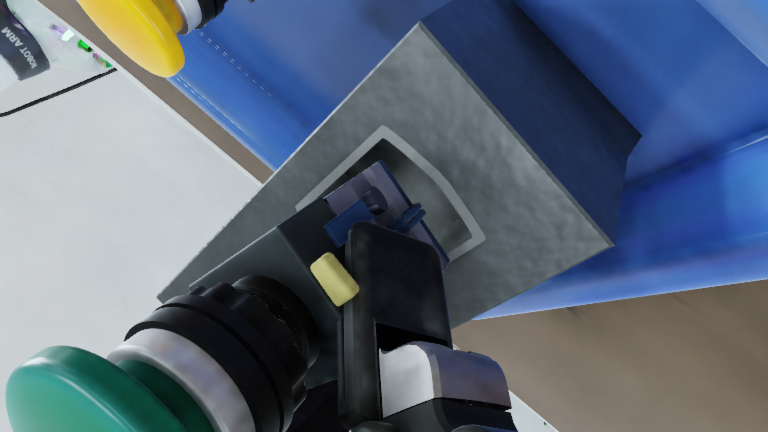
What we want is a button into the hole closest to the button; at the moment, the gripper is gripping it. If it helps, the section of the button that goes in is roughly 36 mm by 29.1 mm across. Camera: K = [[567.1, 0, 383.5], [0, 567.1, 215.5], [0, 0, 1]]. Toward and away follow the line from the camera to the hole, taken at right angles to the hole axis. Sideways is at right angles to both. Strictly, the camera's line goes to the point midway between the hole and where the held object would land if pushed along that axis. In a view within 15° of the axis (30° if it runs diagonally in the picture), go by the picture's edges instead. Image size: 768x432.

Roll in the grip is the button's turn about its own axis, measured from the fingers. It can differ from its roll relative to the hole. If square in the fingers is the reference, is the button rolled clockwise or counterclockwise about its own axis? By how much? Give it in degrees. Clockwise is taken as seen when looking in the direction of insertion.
clockwise, 7°

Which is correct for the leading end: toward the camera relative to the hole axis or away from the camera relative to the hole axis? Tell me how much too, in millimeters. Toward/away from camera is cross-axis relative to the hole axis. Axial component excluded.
toward, 5 mm

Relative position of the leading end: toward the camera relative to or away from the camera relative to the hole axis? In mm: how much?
toward, 5 mm

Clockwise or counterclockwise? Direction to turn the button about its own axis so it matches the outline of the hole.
counterclockwise

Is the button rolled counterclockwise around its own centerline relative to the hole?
no

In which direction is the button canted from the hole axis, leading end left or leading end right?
right

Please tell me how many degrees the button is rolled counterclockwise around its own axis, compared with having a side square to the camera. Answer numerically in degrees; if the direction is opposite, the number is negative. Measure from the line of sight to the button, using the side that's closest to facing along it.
-10

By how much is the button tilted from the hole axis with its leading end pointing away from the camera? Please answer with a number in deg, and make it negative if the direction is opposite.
1

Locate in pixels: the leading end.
(371, 235)

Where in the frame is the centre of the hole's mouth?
(384, 221)

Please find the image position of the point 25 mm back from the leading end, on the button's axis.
(314, 287)

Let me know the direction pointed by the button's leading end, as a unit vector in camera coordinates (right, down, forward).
[0.46, -0.40, 0.79]

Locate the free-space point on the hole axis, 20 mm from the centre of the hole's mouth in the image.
(350, 263)

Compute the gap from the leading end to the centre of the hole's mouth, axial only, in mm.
13 mm

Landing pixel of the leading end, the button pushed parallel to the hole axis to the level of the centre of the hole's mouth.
(392, 209)

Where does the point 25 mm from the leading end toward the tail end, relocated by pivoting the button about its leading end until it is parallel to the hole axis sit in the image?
(322, 296)

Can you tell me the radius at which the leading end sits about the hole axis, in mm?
5 mm
